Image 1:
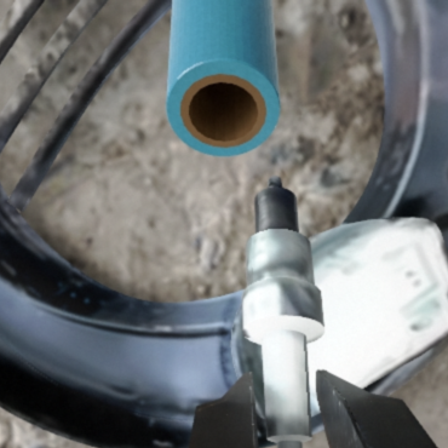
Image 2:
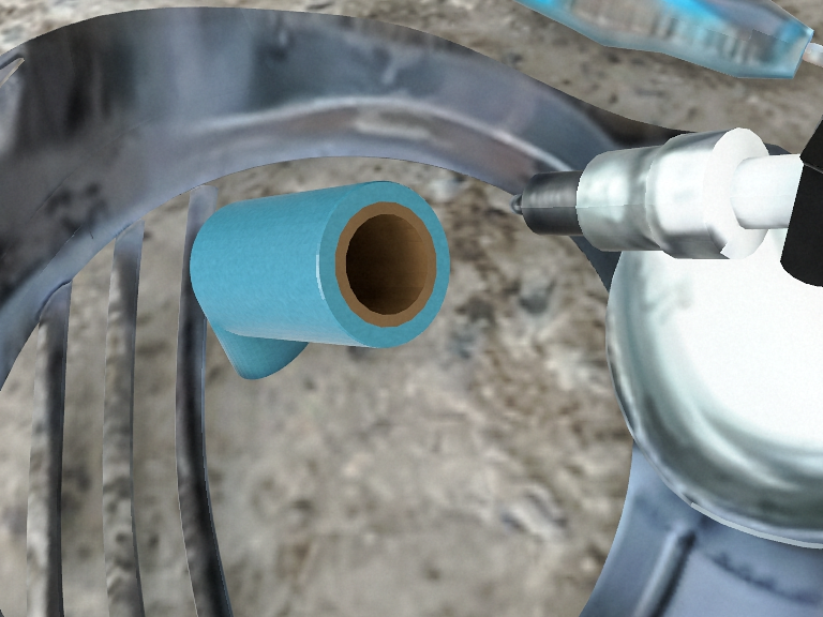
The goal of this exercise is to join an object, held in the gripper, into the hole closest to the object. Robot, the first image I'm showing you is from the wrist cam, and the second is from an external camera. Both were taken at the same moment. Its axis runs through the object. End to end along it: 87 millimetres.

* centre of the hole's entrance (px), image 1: [223, 113]
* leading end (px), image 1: [274, 180]
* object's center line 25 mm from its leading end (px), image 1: [278, 251]
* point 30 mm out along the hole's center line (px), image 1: [223, 184]
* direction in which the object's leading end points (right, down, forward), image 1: [-0.02, -0.93, 0.36]
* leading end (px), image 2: [515, 204]
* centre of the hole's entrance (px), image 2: [388, 264]
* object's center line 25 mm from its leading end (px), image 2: [616, 199]
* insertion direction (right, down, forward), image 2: [-0.63, -0.02, 0.78]
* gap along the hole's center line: 30.0 mm
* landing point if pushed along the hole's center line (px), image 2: [422, 213]
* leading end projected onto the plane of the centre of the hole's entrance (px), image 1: [270, 108]
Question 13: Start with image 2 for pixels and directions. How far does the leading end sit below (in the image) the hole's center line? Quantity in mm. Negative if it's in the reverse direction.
-11.0
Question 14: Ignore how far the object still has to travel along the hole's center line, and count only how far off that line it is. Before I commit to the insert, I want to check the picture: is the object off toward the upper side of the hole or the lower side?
It's off toward the upper side in the picture.
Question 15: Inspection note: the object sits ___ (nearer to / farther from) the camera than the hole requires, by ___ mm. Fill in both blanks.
Farther from, 10.7 mm
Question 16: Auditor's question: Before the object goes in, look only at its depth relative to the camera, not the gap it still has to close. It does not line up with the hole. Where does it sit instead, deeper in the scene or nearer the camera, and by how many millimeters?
Deeper in the scene, 10.7 mm
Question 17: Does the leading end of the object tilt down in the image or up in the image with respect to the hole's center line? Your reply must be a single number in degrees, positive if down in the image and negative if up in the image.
-2
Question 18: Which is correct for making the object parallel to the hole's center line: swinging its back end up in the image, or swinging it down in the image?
up
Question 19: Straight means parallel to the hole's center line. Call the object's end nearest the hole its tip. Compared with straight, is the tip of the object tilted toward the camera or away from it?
The tip is tilted 2° toward the camera.
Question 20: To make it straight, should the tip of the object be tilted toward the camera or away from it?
The tip should be tilted 2° away from the camera.
